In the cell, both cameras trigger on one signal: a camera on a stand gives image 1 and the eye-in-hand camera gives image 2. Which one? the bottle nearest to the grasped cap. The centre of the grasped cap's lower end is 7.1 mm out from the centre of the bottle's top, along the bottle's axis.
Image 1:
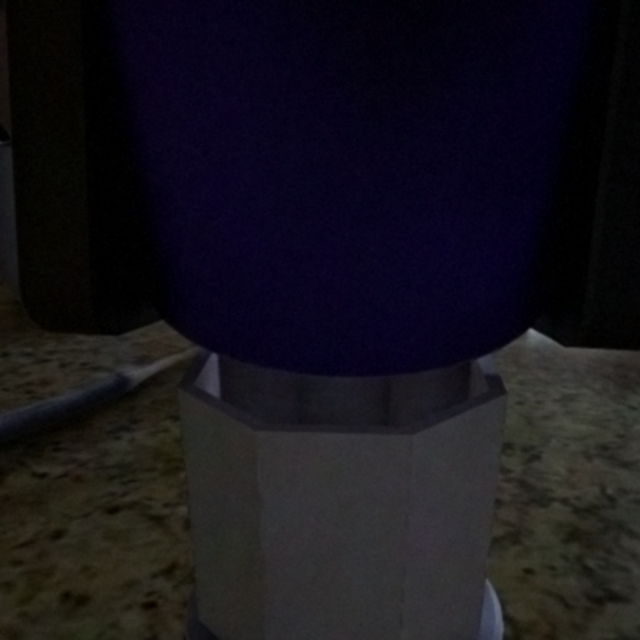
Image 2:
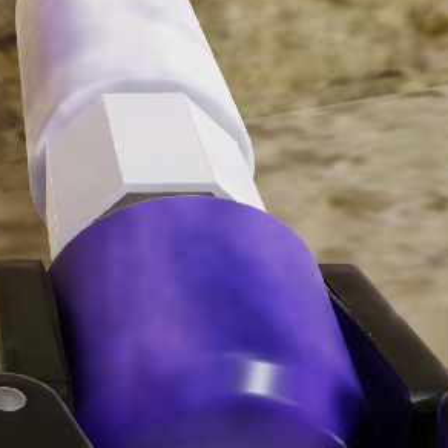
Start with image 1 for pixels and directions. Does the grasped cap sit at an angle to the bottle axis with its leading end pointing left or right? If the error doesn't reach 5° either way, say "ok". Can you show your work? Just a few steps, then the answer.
Leading end at [344, 287]
20 mm back along its center line: [352, 50]
If it were straight, that would be at [346, 49]
The difference has a component of 5.9 px right
At about 12.52 px/mm, that's 5.9 / 12.52 = 0.5 mm
Its tail end leans asin(0.5 / 20) = 1° that way, so its leading end points left
So: ok
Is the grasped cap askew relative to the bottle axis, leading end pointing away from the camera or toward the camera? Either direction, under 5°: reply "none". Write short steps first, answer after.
If it were straight, the grasped cap would be seen about 76° from end-on
It's seen about 65° from end-on
Its tail end leans 76 - 65 = 11° toward the camera, so its leading end points away from the camera
So: away
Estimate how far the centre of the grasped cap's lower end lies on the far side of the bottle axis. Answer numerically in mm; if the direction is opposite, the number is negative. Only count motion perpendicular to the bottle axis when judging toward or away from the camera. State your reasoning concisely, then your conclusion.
Image 1: leading end at [344, 287], bottle at [342, 364]
Image 2: leading end at [175, 294], bottle at [166, 275]
Let g be the gap along the axis, d the offset away from image 1's camera, and s the offset to the right in image 1
s ≈ 0.1 mm
In image 1 it looks 7.3 mm out along the axis: 0.94 g + 0.35 d = 7.3
In image 2 it looks 2.6 mm out along the axis: 0.58 g - 0.8 d + 0.18 s = 2.6
Solving: g = 7.1 mm, d = 1.9 mm
So: 1.9
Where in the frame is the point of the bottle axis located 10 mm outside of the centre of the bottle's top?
[343, 261]
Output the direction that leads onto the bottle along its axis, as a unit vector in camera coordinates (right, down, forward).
[0.02, 0.91, 0.42]
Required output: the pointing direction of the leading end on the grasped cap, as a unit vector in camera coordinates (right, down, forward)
[0.01, 0.82, 0.57]
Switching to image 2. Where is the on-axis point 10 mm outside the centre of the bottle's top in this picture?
[178, 319]
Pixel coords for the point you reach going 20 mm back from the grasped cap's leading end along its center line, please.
[205, 419]
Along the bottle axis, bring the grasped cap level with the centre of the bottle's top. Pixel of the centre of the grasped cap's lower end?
[167, 263]
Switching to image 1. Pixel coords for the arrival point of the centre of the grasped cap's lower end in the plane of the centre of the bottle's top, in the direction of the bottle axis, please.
[343, 358]
